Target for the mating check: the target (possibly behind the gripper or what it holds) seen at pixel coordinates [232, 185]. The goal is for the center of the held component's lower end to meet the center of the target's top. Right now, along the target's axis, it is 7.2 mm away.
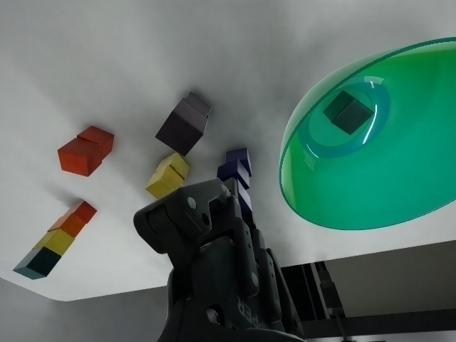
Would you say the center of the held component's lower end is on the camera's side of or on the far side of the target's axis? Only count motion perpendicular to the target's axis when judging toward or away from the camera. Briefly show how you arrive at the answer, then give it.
Leading end at [232, 193], target at [232, 185]
Gap along the axis ≈ 7.2 mm
Pushed straight on, it lands at [232, 188]
Its miss has a component of 3.4 px away from the camera
Scale that way ≈ 0.73 px/mm
Offset = 3.4 / 0.73 = 4.7 mm
Answer: Far side

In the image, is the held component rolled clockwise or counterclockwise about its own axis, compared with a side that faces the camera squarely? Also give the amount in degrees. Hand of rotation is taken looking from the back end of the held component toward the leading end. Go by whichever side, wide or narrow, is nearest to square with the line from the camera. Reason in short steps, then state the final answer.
Across its leading end, its midline runs from [222, 198] to [243, 187]
Square to the camera, that would run from [220, 193] to [245, 192]
So it's rolled about 29° counterclockwise
Answer: 29° counterclockwise

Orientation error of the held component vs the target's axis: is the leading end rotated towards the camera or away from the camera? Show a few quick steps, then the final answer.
Leading end at [232, 193]
10 mm back along its center line: [233, 199]
If it were straight, that would be at [232, 200]
The difference has a component of 1.4 px towards the camera
At about 0.74 px/mm, that's 1.4 / 0.74 = 1.9 mm
Its back end leans asin(1.9 / 10) = 11° that way, so its leading end points away from the camera
Answer: Away

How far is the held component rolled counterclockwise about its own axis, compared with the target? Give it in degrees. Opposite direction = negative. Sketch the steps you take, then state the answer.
Across its leading end, its midline runs from [222, 198] to [243, 187]
Matched to the target, that would run from [222, 199] to [243, 187]
So it's rolled about 1° clockwise
Answer: -1

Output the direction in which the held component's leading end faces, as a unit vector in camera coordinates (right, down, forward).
[0.00, -0.44, 0.90]

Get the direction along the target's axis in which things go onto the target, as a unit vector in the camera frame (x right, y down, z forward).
[0.04, -0.60, 0.80]

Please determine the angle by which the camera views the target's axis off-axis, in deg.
41

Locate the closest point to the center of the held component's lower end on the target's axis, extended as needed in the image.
[232, 189]
